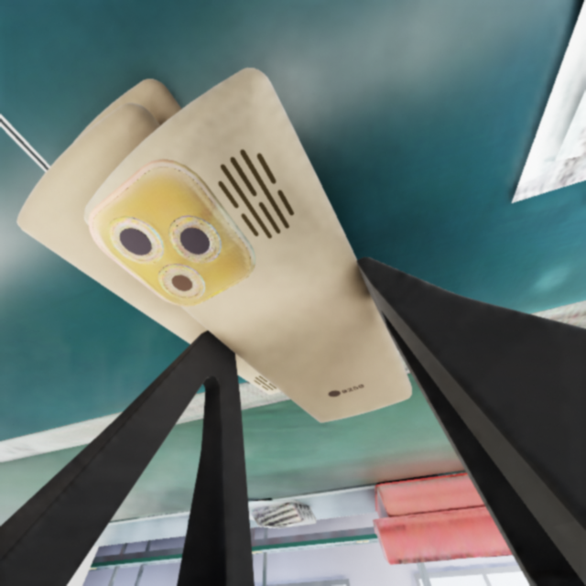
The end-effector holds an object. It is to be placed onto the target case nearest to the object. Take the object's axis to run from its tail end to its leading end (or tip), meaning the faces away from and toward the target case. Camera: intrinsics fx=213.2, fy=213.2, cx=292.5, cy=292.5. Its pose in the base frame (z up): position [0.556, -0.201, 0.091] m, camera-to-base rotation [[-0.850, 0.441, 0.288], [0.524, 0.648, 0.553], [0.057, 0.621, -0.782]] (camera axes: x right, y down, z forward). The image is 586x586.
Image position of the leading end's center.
(304, 328)
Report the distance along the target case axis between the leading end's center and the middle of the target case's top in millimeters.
8.0 mm
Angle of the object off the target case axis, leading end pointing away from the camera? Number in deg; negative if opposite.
1.2
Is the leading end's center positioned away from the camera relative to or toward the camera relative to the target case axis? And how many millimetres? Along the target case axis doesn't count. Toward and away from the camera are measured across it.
8.3 mm toward
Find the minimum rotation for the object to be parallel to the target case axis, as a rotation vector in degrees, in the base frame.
[-2, 0, 0]
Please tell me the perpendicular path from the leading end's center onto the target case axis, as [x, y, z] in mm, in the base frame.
[28.5, -12.1, 0.0]
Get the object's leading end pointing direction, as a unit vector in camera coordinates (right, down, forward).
[-0.04, -0.60, 0.80]
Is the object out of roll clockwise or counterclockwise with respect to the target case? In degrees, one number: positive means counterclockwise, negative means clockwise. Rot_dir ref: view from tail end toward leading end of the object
-1.8
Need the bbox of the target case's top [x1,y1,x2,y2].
[11, 117, 342, 398]
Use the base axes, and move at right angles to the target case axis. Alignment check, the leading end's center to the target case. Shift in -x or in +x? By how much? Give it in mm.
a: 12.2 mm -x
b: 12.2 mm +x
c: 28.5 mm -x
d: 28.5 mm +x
d
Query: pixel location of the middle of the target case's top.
(229, 324)
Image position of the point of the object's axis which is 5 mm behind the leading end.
(305, 338)
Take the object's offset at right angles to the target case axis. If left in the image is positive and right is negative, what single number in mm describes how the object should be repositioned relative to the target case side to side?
+29.8 mm
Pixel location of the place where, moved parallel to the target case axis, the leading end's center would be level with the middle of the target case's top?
(302, 313)
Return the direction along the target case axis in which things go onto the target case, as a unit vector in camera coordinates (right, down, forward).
[-0.06, -0.62, 0.78]
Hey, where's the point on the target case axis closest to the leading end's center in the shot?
(225, 339)
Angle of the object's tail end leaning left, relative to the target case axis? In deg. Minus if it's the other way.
1.2
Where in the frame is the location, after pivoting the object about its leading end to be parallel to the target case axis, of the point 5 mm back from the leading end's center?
(305, 338)
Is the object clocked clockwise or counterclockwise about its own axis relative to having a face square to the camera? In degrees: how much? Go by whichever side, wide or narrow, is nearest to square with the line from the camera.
23.6° counterclockwise
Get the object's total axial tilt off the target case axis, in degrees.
1.7
